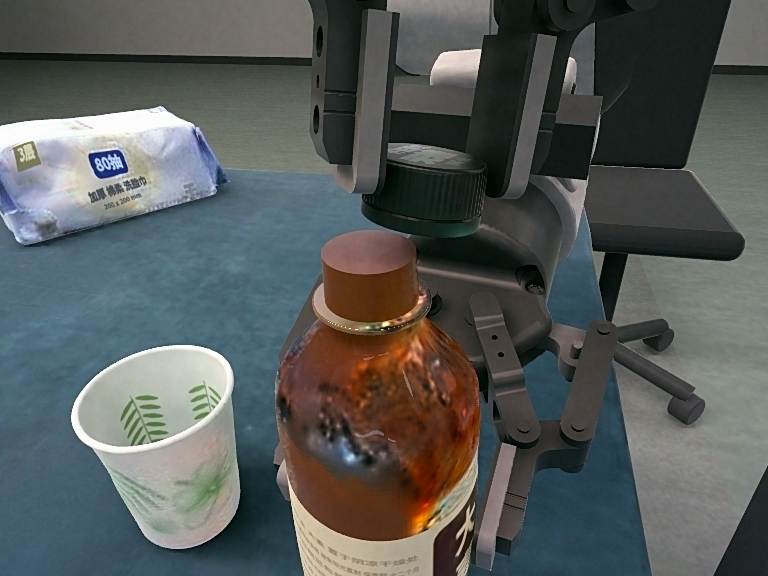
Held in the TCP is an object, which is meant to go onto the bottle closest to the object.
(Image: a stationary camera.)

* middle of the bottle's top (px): (368, 250)
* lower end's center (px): (419, 217)
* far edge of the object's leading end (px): (416, 200)
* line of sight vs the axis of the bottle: 63 degrees
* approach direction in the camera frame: [0.02, 0.86, 0.52]
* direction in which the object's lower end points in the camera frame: [-0.12, 0.90, 0.41]
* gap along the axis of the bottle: 8.3 mm
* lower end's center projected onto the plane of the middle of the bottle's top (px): (419, 245)
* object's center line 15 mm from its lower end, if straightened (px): (420, 160)
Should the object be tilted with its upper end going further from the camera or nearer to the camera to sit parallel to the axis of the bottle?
nearer
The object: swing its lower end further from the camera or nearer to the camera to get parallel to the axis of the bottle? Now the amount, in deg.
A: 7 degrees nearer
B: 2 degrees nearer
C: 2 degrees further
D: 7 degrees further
D
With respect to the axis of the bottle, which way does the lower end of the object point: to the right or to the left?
left
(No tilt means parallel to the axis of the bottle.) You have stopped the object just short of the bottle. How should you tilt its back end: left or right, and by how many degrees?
Left, 8°
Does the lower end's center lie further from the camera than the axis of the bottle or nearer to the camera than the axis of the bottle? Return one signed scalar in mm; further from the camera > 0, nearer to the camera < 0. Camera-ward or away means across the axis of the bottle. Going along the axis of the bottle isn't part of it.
+2.3
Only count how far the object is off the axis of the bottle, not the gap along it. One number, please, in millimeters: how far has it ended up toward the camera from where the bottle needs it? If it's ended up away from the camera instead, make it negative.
-2.3 mm
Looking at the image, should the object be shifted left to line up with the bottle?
Yes
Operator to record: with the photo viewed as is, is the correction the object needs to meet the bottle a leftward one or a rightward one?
Leftward
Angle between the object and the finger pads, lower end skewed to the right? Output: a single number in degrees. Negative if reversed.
0
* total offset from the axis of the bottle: 13.5 mm
